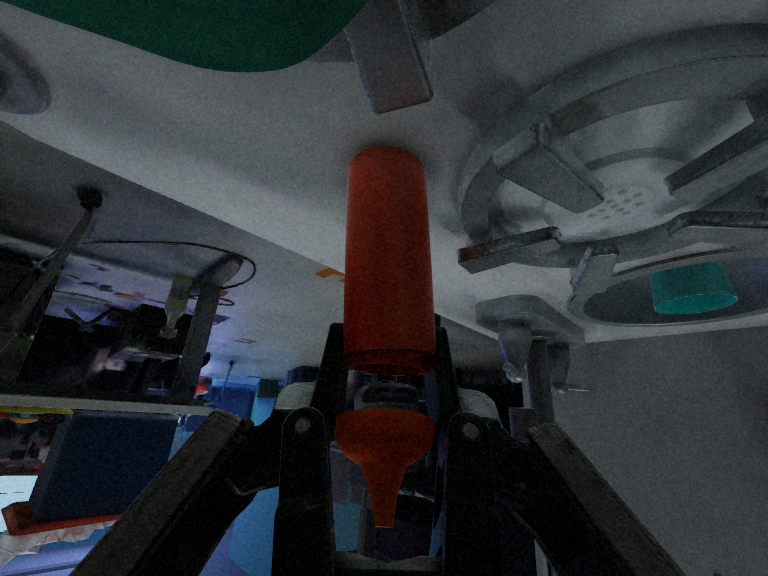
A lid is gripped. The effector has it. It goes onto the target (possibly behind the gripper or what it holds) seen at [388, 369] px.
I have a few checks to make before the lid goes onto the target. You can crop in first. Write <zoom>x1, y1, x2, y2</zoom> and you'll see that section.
<zoom>240, 310, 500, 570</zoom>
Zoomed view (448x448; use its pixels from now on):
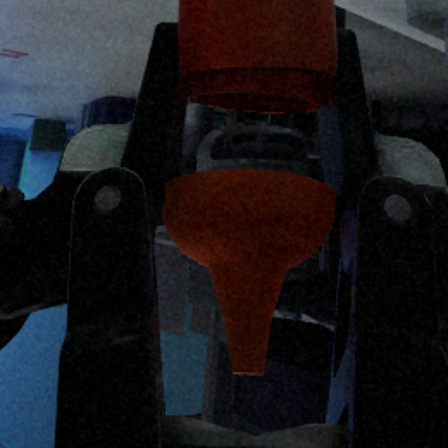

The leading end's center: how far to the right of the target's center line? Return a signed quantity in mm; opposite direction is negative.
-0.6

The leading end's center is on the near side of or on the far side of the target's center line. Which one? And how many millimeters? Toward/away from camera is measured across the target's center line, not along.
Unclear from this view: somewhere between 3.0 mm to the near side and 8.0 mm to the far side. I'd look again from closer, or from another side.

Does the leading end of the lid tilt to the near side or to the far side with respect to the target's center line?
Far side

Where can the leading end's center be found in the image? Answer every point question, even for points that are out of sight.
[248, 195]

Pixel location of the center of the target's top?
[256, 103]

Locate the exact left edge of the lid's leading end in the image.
[159, 190]

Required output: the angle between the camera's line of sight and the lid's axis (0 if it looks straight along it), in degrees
74

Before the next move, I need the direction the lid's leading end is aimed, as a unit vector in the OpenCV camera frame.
[0.05, -0.80, 0.60]

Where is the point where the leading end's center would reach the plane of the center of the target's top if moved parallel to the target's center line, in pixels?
[253, 102]
